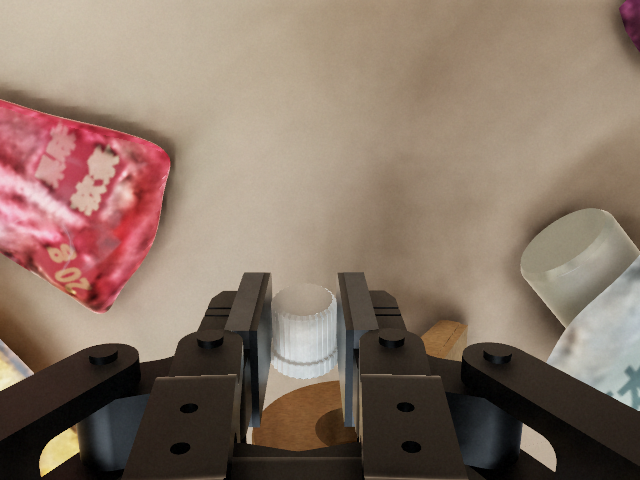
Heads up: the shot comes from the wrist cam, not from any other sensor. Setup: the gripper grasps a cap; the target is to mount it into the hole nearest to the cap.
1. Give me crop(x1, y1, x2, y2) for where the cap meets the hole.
crop(170, 200, 450, 480)
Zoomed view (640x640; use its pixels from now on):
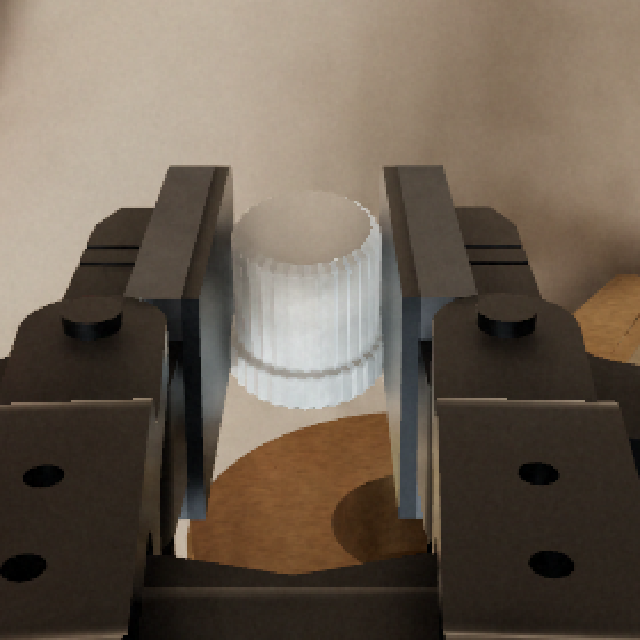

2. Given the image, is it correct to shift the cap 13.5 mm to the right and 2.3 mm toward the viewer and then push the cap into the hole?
No. Swing the cap's back end 14 degrees away from the viewer, pivoting on its leading end. Then make that move, and slide it straight in.
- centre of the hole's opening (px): (427, 521)
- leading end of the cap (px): (308, 359)
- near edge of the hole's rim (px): (431, 578)
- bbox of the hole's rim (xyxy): [331, 472, 523, 578]
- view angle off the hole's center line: 58 degrees
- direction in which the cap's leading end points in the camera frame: [-0.01, 0.88, 0.48]
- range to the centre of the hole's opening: 17.1 cm
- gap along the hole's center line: 19.1 mm
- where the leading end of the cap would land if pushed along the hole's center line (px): (310, 510)
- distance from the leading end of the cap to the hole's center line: 13.7 mm
